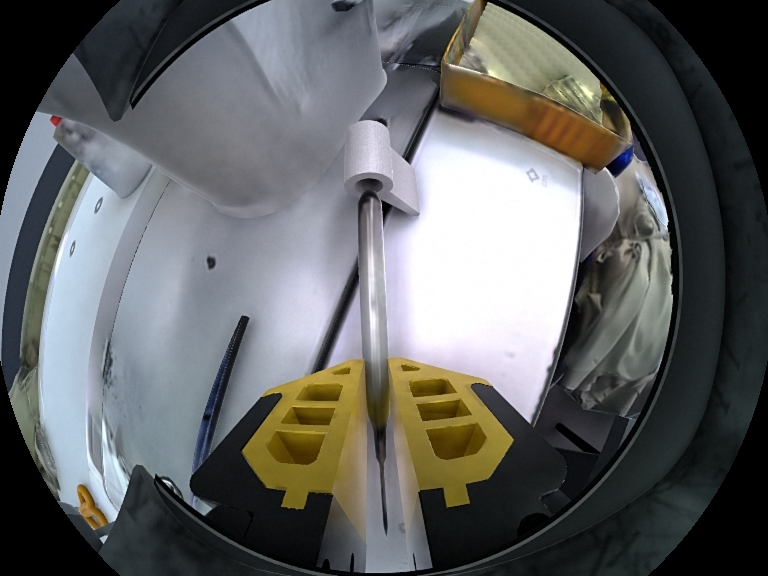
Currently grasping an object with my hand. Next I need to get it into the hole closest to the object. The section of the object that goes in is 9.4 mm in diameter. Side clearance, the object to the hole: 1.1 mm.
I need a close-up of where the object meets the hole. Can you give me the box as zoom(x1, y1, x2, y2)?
zoom(310, 160, 430, 280)
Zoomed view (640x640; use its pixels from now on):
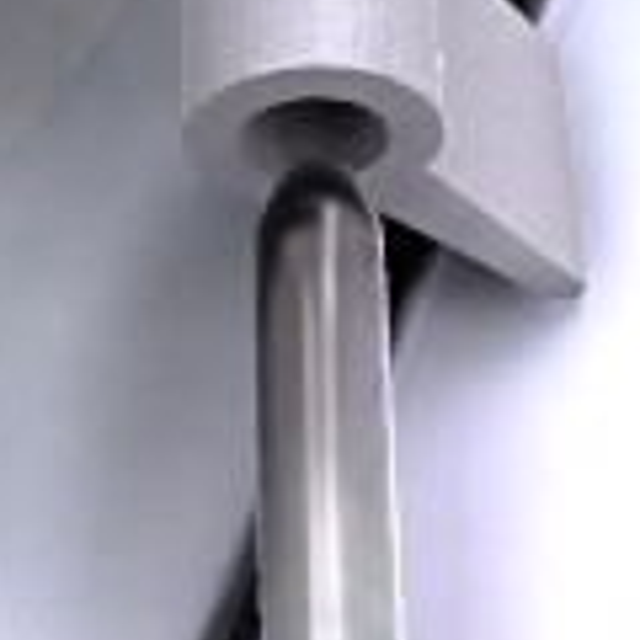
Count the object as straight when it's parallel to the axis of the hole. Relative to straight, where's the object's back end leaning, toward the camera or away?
It's leaning away from the camera.
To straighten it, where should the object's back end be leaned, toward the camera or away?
It should be leaned toward the camera.
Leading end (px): (314, 176)
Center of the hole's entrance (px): (313, 141)
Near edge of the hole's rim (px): (312, 97)
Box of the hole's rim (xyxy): [236, 97, 391, 180]
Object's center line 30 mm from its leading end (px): (329, 571)
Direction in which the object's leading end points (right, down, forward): [-0.05, -0.99, 0.12]
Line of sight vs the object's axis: 63°
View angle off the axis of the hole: 57°
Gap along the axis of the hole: 3.2 mm
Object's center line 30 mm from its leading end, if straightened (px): (330, 563)
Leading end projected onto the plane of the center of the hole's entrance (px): (313, 140)
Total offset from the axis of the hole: 0.0 mm
